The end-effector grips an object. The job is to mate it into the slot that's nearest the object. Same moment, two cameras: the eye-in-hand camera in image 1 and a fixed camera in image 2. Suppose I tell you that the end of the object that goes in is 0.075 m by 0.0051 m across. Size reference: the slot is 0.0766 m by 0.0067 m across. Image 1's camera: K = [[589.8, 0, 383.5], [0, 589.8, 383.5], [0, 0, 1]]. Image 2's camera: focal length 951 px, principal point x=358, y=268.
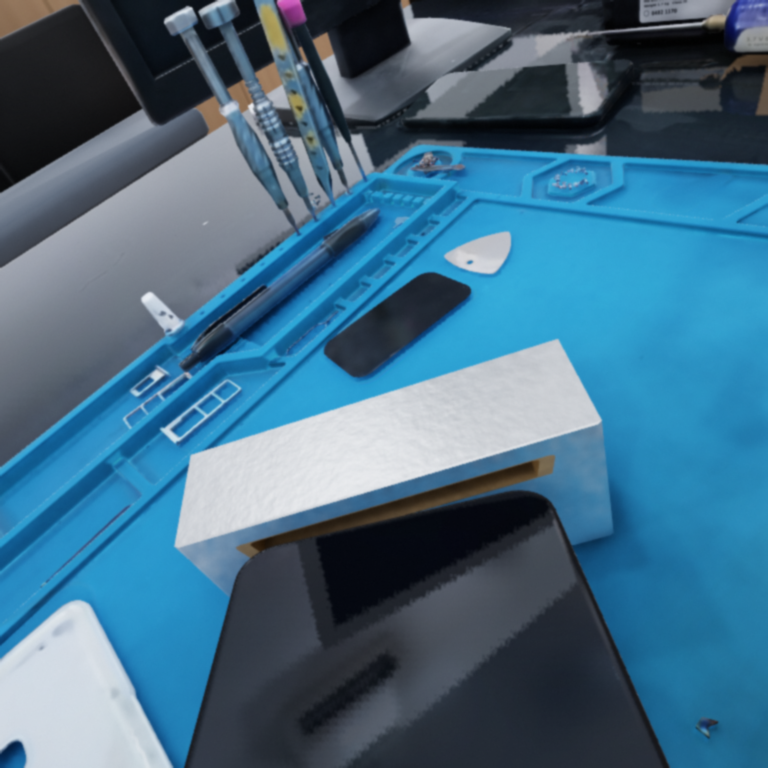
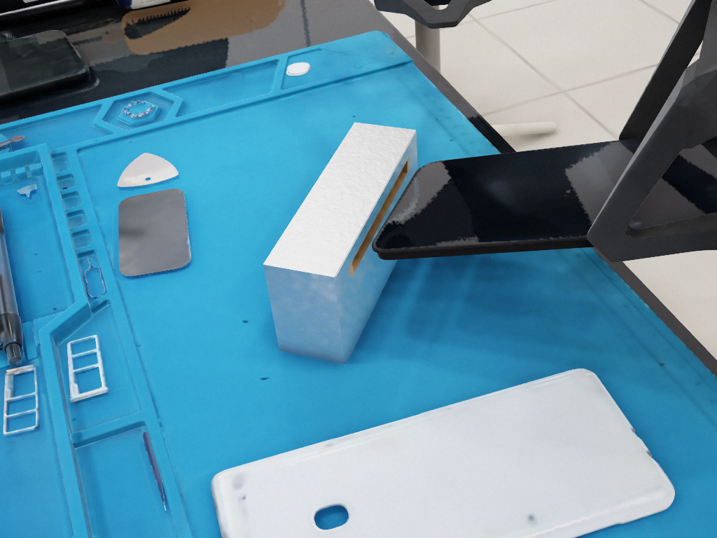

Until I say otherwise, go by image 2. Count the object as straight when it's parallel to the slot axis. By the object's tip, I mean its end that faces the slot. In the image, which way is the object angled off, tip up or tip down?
Tip down

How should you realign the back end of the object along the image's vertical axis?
Tilt it down

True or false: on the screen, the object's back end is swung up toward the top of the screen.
True

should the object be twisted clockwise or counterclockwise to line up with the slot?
counterclockwise

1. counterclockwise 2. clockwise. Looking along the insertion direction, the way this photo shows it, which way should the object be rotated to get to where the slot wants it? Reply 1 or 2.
1

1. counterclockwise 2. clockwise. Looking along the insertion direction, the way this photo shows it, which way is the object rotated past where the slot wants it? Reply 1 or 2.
2

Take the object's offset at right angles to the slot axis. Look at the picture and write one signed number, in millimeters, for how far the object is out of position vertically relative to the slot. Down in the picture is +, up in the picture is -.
-3 mm

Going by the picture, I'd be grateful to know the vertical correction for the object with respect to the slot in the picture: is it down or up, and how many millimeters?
Down, 3 mm

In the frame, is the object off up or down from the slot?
up

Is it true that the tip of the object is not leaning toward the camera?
Yes

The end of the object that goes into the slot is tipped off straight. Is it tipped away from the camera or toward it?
away

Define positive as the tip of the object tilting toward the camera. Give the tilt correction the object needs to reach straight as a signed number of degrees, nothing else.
10

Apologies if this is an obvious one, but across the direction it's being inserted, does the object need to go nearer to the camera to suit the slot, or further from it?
further
